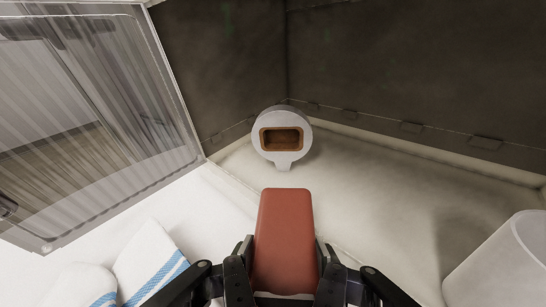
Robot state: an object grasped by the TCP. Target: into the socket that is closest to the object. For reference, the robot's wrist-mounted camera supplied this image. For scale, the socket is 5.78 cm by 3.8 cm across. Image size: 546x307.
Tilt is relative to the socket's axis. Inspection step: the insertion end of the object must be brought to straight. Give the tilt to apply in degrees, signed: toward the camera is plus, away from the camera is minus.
-5.6°

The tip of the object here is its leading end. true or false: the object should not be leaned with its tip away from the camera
false

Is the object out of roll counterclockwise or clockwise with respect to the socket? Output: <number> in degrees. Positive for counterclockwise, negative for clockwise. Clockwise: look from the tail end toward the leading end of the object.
-0.6

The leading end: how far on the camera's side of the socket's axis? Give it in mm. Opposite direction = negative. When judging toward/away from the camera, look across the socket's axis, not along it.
-9.7

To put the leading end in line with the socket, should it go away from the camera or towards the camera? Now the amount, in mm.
towards, 9.7 mm

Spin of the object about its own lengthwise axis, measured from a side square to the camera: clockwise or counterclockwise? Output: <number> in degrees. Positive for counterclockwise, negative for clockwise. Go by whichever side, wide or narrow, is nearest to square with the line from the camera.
2.8
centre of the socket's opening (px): (281, 139)
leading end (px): (286, 194)
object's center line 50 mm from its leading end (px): (284, 239)
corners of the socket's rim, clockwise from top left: (262, 129), (299, 128), (299, 149), (264, 149)
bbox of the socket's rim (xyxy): [262, 128, 299, 149]
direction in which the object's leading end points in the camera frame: [0.08, -0.68, 0.73]
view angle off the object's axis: 56.2°
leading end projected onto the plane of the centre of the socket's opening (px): (288, 145)
